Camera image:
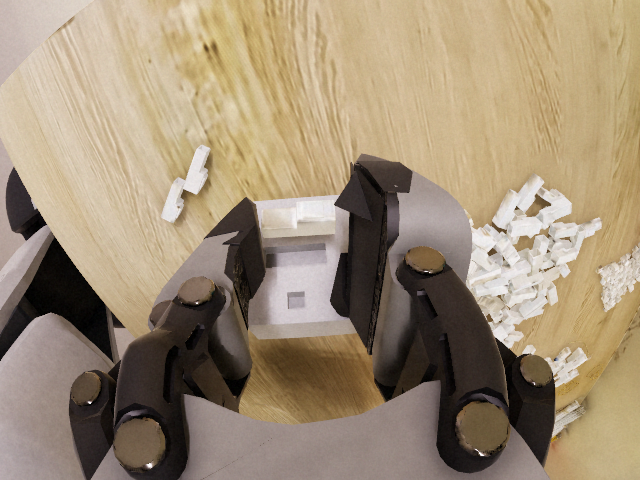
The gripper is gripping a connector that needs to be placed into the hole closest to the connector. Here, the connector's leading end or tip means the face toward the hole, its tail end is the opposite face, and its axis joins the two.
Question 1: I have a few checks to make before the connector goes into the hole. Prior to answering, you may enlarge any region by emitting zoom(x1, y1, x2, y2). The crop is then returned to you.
zoom(190, 130, 360, 300)
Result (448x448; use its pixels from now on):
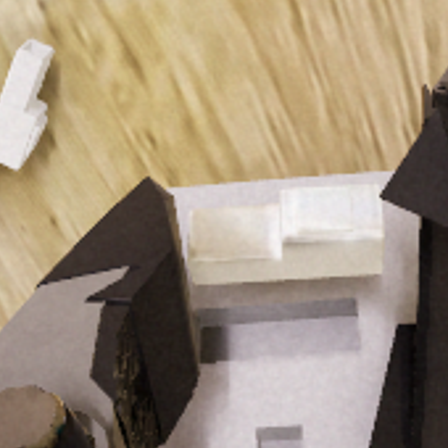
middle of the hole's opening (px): [275, 330]
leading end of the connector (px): [287, 253]
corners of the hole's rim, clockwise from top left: [194, 309], [356, 297], [361, 352], [193, 363]
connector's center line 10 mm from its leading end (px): [282, 210]
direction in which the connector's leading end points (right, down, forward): [0.01, 0.51, 0.86]
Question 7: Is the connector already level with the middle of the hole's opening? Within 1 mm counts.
no
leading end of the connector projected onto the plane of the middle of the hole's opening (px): [298, 325]
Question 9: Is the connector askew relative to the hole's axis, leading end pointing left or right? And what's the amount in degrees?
left, 1°
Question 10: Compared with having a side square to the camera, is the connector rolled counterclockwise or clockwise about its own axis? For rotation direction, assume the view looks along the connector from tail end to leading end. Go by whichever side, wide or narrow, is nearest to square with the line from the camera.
clockwise
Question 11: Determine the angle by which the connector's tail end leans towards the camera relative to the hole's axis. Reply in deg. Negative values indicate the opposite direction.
0
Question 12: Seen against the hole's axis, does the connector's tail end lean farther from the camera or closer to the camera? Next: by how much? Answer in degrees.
0°
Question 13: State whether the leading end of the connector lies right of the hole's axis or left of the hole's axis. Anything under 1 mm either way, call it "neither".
right
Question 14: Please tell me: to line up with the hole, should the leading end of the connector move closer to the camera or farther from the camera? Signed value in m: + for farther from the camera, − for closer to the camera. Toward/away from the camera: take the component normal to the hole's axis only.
0.0000
